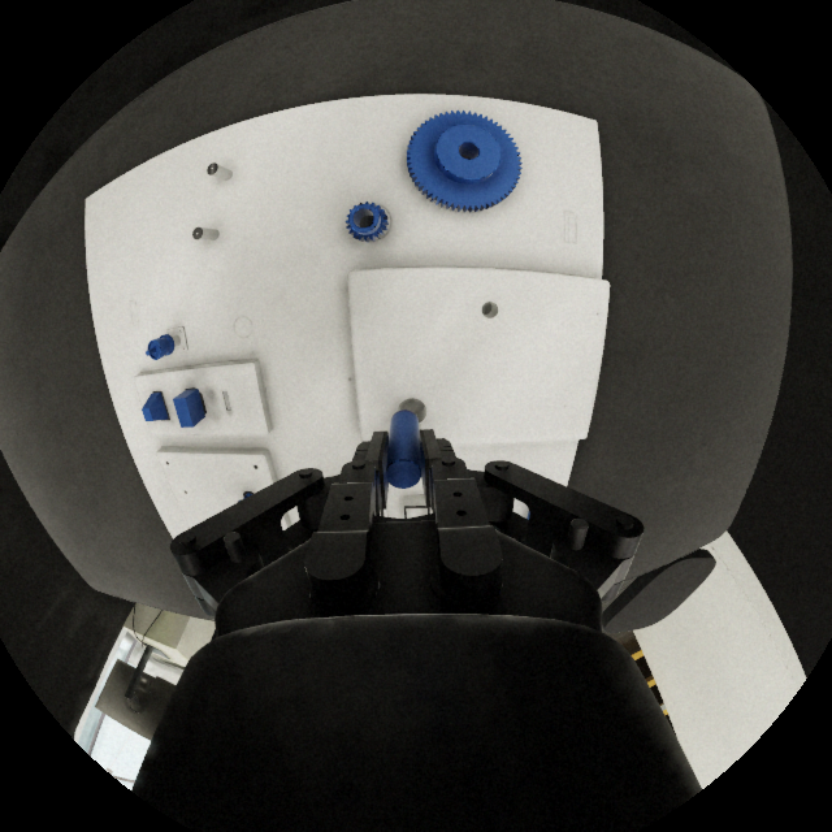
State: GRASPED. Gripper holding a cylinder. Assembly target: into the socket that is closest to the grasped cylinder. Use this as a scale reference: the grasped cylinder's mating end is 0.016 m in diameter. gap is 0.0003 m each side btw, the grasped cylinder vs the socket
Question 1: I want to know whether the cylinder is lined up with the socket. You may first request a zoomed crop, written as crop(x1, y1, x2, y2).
crop(330, 360, 460, 490)
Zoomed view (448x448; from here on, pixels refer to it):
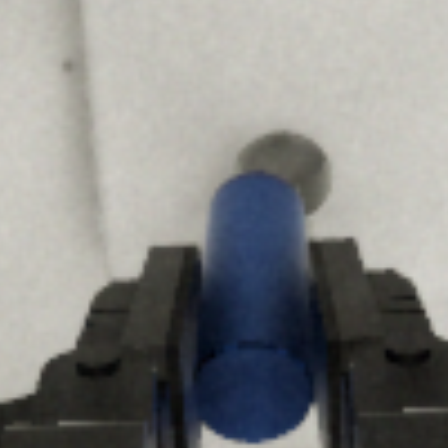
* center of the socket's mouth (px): x=282, y=178
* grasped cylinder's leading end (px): x=256, y=214
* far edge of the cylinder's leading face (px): x=256, y=256
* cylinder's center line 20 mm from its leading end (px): x=255, y=276
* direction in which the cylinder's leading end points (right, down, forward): [-0.02, -0.44, 0.90]
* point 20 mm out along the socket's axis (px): x=282, y=231
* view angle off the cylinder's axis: 27.4°
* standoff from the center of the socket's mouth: 8.4 mm
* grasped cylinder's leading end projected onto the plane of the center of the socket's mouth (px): x=257, y=192
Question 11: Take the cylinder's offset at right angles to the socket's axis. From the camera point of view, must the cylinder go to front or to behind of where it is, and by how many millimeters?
To front, 2.8 mm
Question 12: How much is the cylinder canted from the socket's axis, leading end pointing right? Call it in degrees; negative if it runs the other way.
-0.4
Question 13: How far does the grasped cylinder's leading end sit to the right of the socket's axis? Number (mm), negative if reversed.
-4.2
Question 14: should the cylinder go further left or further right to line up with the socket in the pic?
further right
